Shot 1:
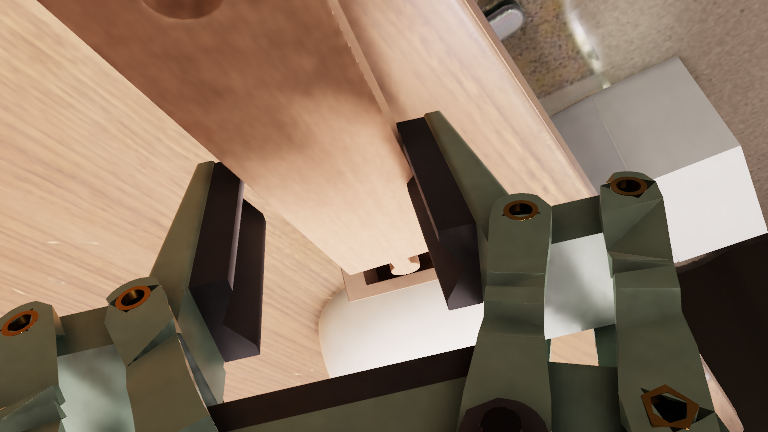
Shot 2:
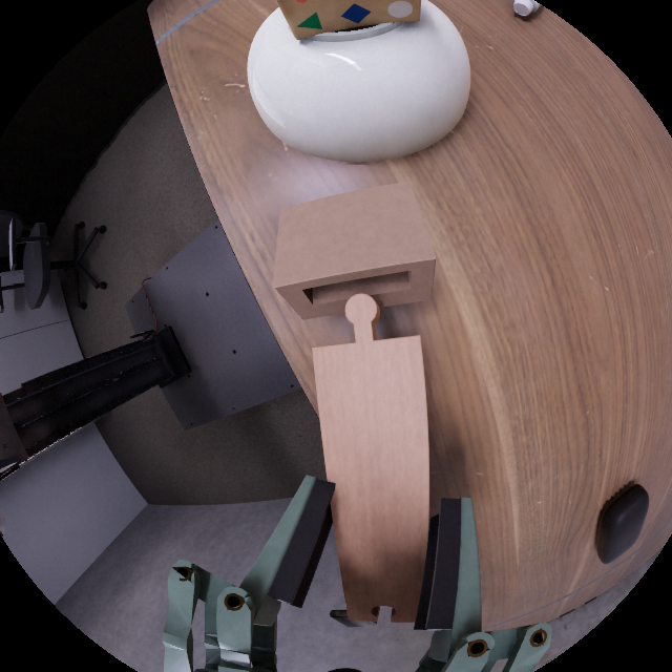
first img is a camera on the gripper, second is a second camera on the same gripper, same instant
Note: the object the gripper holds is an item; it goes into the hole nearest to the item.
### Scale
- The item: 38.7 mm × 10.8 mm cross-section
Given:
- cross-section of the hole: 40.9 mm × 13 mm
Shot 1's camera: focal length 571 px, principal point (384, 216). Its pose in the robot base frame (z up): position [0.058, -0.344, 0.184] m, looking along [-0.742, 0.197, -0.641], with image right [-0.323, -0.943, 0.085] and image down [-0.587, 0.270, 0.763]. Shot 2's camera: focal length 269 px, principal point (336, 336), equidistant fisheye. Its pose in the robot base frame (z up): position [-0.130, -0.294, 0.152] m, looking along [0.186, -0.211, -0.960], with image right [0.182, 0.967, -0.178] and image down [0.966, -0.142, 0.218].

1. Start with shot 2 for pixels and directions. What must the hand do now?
Swing the item's tail end 18° toward the camera, pivoting on its leading end. Twist it 2° clockwise, as seen from its tail end. Shift the item 0.9 mm left and 1.3 mm away from the camera. Then push it straight in.

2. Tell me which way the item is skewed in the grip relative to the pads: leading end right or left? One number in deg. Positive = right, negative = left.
-11
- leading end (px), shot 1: (406, 261)
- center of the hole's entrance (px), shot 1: (409, 257)
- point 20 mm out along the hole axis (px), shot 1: (400, 257)
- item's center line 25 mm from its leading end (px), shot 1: (390, 240)
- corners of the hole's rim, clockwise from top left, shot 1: (358, 254), (454, 228), (462, 260), (366, 285)
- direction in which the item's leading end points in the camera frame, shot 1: [0.26, 0.37, 0.89]
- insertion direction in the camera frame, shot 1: [0.22, 0.07, 0.97]
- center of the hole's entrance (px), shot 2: (358, 288)
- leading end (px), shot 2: (361, 296)
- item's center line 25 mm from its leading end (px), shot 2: (369, 363)
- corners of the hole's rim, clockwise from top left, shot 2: (301, 289), (411, 270), (411, 288), (312, 305)
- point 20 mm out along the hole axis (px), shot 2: (363, 337)
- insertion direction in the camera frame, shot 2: [-0.05, -0.93, 0.38]
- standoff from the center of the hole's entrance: 4.3 mm
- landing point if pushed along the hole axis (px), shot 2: (360, 286)
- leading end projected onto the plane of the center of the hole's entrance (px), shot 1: (408, 261)

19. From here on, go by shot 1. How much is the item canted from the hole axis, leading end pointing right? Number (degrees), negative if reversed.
3

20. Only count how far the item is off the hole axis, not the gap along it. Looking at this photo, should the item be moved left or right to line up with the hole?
It should be moved right.

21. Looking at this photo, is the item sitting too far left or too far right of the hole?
It's sitting too far left.
